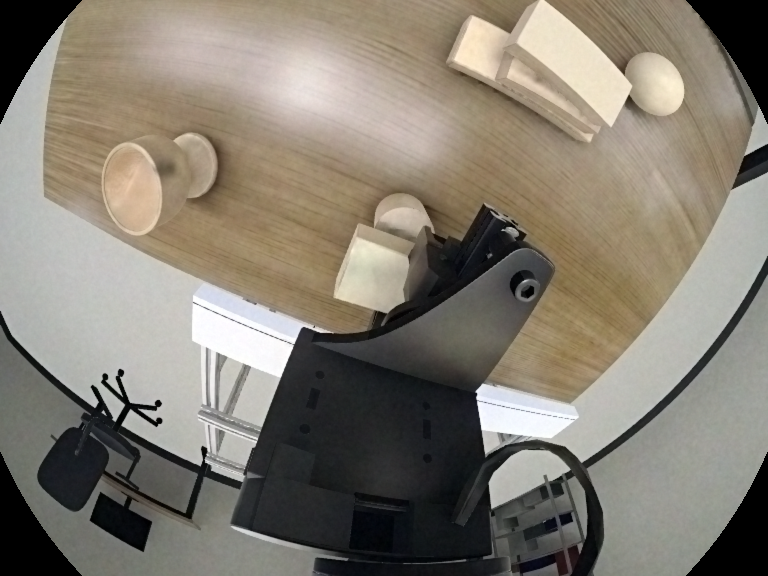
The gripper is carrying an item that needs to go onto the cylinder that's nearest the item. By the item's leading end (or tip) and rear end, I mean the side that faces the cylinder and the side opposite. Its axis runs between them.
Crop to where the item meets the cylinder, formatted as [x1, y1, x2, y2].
[300, 130, 530, 360]
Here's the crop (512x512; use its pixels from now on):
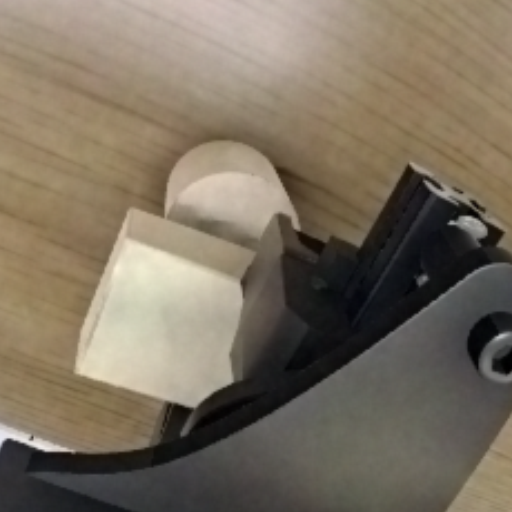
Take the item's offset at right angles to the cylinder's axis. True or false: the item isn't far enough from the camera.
False
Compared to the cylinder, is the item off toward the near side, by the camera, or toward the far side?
Toward the far side, 12.5 mm.
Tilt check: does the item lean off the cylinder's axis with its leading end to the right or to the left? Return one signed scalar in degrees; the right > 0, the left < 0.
0
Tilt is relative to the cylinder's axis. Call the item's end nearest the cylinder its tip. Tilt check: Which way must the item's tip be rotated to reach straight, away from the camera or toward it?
The tip must be rotated 4° away from the camera.
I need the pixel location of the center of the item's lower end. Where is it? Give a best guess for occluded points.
[245, 319]
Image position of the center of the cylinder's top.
[232, 237]
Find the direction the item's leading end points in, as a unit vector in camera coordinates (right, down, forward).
[-0.02, -0.59, 0.81]
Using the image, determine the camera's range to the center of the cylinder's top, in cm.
13.9 cm
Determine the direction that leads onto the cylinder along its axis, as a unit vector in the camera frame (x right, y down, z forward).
[-0.01, -0.54, 0.84]
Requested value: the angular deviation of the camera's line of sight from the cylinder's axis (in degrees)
23
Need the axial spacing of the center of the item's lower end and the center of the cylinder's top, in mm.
14.2
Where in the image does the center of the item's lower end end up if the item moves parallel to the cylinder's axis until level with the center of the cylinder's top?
[240, 288]
